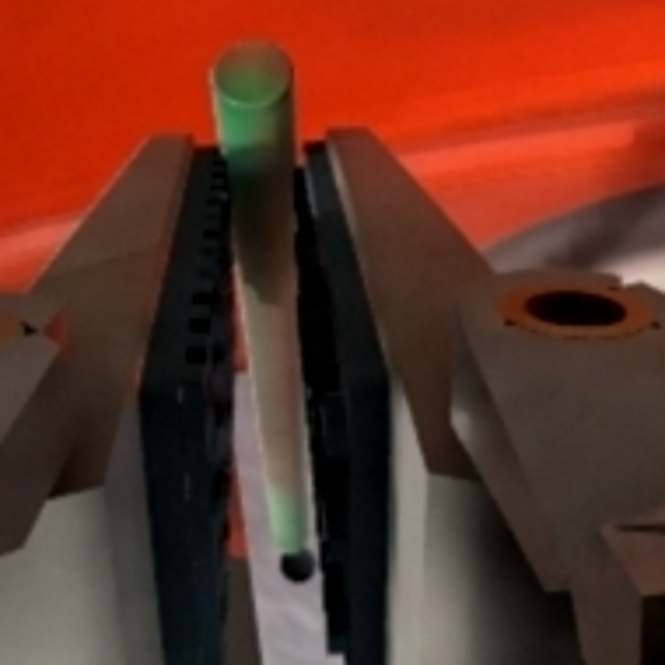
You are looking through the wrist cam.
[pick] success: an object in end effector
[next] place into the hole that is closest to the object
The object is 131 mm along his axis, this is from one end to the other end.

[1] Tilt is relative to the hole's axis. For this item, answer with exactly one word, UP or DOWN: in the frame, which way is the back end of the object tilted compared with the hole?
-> UP
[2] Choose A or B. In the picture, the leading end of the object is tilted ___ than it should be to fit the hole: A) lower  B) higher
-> A
